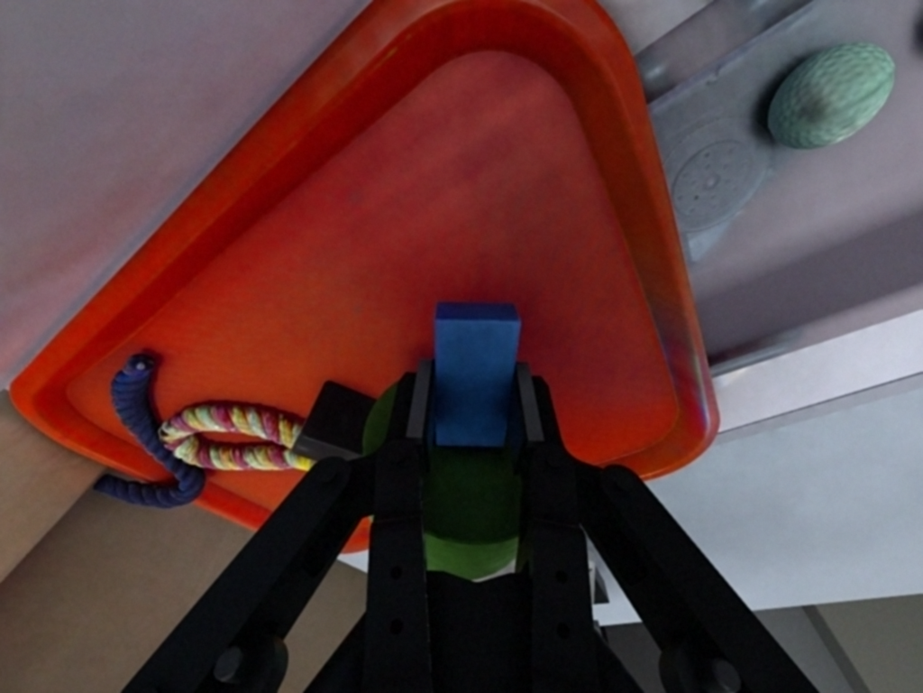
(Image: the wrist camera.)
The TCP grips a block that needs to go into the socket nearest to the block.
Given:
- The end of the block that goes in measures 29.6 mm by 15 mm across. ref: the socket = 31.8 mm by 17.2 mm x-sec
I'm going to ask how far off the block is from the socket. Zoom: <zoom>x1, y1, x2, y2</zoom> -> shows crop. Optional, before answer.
<zoom>360, 270, 600, 510</zoom>
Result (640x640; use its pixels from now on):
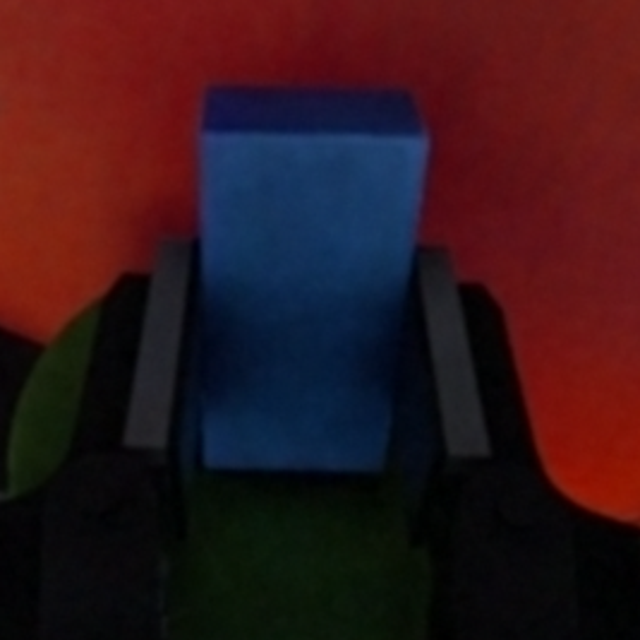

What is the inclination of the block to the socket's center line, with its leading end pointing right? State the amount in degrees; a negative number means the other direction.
10

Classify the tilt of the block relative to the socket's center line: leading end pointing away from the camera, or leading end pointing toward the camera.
toward

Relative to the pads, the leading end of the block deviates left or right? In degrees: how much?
0 degrees

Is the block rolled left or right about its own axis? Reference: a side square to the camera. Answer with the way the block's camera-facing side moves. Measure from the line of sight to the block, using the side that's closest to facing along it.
right

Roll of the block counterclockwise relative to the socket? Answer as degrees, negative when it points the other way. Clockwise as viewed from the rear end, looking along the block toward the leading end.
1

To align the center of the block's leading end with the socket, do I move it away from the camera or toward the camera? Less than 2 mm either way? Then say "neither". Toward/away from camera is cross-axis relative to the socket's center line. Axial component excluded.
away

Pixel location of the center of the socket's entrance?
[287, 437]

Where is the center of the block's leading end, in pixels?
[292, 439]

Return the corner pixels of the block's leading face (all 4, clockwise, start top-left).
[207, 405], [375, 409], [383, 475], [201, 471]

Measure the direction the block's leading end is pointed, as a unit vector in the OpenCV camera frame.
[-0.03, 0.86, 0.51]

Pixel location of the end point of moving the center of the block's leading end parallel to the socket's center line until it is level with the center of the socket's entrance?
[288, 450]

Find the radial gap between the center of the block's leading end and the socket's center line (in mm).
3
